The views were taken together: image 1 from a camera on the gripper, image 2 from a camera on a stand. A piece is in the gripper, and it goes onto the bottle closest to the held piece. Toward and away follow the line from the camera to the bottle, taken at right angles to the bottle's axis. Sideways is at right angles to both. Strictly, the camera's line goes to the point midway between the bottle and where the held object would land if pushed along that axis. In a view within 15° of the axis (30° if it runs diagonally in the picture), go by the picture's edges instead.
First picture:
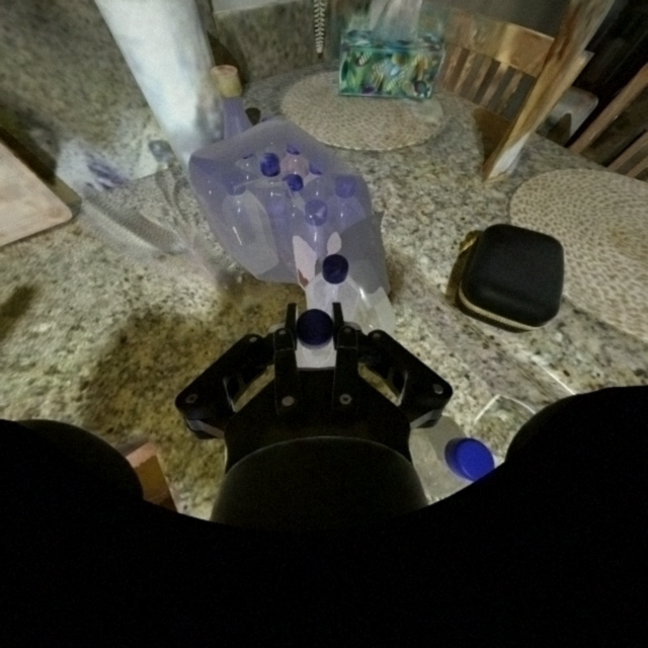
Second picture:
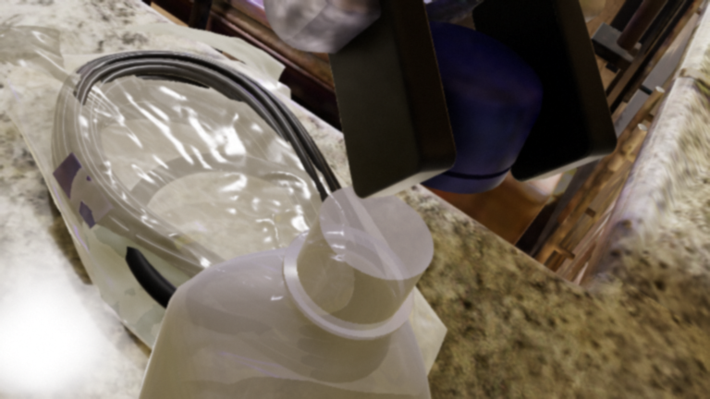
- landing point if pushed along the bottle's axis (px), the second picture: [385, 228]
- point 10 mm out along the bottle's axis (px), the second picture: [394, 198]
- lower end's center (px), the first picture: [314, 332]
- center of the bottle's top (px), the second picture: [377, 230]
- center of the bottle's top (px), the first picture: [317, 343]
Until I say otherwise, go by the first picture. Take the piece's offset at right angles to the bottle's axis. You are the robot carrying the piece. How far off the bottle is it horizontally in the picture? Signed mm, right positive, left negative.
-2.1 mm
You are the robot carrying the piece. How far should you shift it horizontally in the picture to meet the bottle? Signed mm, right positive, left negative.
+2.1 mm
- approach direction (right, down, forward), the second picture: [-0.33, 0.68, 0.66]
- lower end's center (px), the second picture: [432, 142]
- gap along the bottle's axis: 25.3 mm
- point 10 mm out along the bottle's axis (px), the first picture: [317, 339]
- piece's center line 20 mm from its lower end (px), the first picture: [314, 325]
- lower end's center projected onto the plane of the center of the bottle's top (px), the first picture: [315, 343]
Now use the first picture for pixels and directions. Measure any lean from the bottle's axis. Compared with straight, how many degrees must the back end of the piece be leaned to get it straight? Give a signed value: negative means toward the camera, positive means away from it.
+7°
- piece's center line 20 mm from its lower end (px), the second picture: [471, 52]
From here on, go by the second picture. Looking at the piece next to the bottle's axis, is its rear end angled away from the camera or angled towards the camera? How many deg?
away, 5°
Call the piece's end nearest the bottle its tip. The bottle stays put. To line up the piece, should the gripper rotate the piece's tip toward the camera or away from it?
Rotate the tip 5° away from the camera.
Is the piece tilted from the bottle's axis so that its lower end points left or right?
right
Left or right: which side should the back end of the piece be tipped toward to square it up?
Right
